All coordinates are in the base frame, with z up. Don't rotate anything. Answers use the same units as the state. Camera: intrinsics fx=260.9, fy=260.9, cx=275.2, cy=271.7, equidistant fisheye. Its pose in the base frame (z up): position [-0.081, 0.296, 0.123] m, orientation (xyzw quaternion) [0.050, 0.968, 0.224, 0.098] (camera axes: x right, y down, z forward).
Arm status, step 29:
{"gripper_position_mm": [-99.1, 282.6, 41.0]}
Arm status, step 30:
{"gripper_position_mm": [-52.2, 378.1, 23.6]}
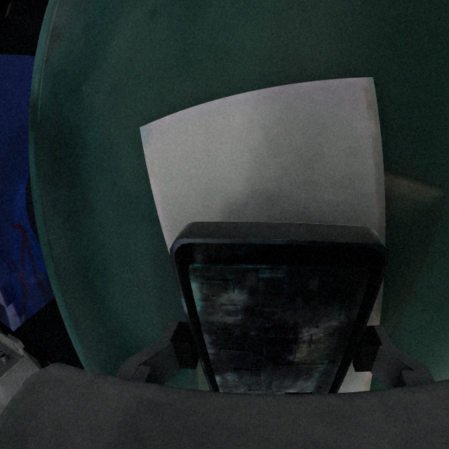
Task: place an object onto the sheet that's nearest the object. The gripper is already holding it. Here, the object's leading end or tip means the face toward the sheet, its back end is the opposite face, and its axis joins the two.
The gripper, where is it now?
[-52.2, 378.1, 23.6]

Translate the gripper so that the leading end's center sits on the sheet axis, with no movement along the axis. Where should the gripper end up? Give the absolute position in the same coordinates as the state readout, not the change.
[-50.0, 385.7, 23.6]

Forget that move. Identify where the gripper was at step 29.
[-99.1, 282.6, 41.0]
